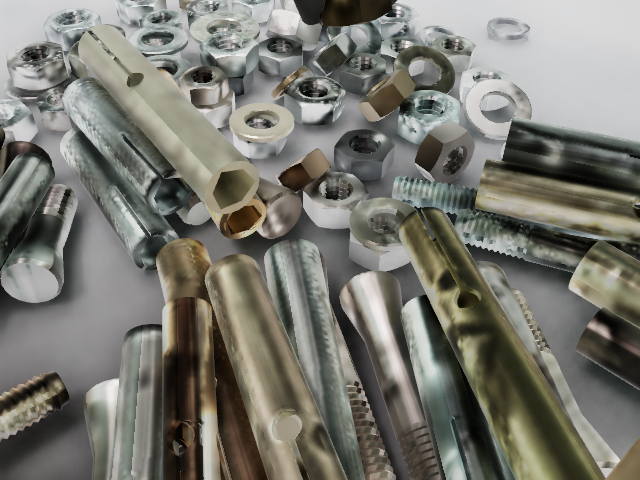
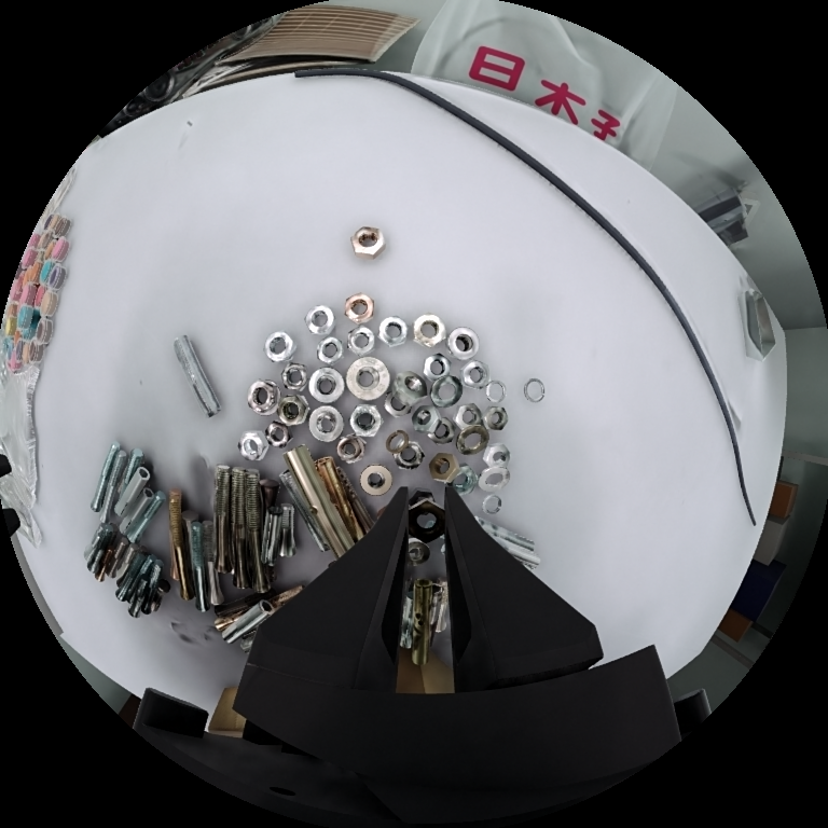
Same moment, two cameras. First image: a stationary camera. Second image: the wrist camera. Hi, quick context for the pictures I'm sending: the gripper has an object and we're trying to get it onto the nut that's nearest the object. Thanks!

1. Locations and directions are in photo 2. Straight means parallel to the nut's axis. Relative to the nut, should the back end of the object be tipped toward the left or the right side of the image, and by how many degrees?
Toward the right side, 3 degrees
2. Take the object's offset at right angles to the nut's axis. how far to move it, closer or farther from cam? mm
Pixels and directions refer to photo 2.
farther, 5.9 mm
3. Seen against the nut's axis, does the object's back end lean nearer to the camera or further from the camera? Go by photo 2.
nearer
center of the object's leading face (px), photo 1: [353, 15]
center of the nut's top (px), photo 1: [365, 143]
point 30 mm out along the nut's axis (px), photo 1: [372, 24]
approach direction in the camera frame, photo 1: [-0.01, 0.72, 0.69]
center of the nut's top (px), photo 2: [422, 503]
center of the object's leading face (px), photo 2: [426, 518]
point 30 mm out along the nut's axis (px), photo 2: [433, 530]
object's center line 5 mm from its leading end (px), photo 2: [426, 521]
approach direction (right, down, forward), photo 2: [-0.12, -0.07, 0.99]
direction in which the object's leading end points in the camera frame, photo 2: [0.02, 0.14, 0.99]
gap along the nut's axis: 29.6 mm
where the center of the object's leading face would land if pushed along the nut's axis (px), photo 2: [417, 493]
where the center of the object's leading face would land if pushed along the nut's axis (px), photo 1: [348, 132]
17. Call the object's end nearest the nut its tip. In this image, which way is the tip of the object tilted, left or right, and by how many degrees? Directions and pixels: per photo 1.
Right, 11 degrees
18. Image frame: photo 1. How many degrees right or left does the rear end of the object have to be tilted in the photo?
11° right.
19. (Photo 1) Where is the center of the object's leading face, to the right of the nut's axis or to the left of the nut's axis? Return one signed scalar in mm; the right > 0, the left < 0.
-4.1
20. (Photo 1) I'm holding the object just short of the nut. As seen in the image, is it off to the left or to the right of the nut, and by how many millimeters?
To the left, 4.1 mm
